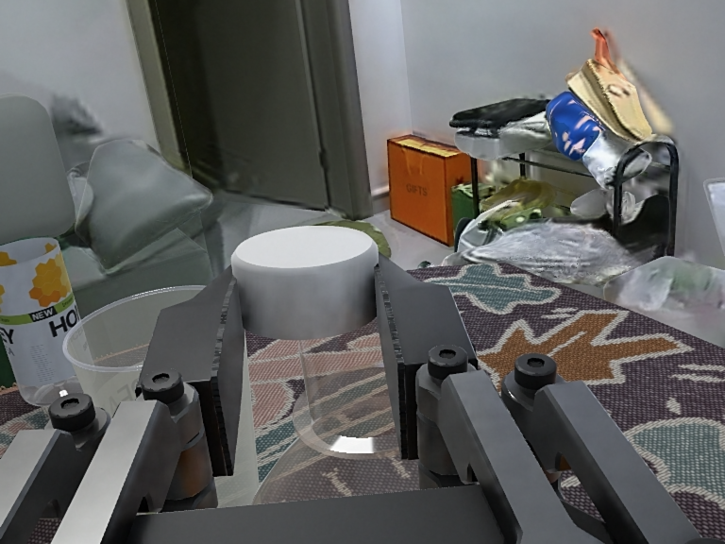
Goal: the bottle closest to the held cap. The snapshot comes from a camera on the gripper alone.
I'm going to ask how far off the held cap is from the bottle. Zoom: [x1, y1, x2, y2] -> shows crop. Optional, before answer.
[120, 90, 560, 530]
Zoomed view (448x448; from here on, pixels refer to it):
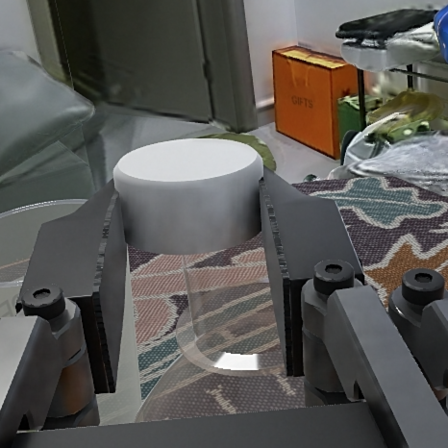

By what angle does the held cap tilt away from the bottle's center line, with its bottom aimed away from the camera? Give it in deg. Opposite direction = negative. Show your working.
Bottom at (193, 224)
10 mm back along its center line: (189, 182)
If it were straight, that would be at (186, 183)
The difference has a component of 0.8 px farther from the camera
At about 1.72 px/mm, that's 0.8 / 1.72 = 0.5 mm
Its tail end leans asin(0.5 / 10) = 3° that way, so its bottom points closer to the camera
Final answer: -3

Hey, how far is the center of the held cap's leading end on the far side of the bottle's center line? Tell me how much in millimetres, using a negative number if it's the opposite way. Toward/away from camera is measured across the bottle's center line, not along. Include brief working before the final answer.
Bottom at (193, 224), bottle at (257, 315)
Gap along the axis ≈ 20.2 mm
Pushed straight on, it lands at (205, 301)
Its miss has a component of 21.7 px farther from the camera
Scale that way ≈ 2.32 px/mm
Offset = 21.7 / 2.32 = 9.4 mm
Final answer: 9.4

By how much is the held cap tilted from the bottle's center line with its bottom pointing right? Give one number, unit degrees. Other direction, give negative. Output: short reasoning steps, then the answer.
Bottom at (193, 224)
10 mm back along its center line: (189, 182)
If it were straight, that would be at (186, 183)
The difference has a component of 3.1 px right
At about 4.59 px/mm, that's 3.1 / 4.59 = 0.7 mm
Its tail end leans asin(0.7 / 10) = 4° that way, so its bottom points left
Final answer: -4
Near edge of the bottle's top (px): (267, 364)
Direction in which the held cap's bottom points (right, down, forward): [0.05, 0.94, 0.34]
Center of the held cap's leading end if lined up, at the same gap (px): (247, 235)
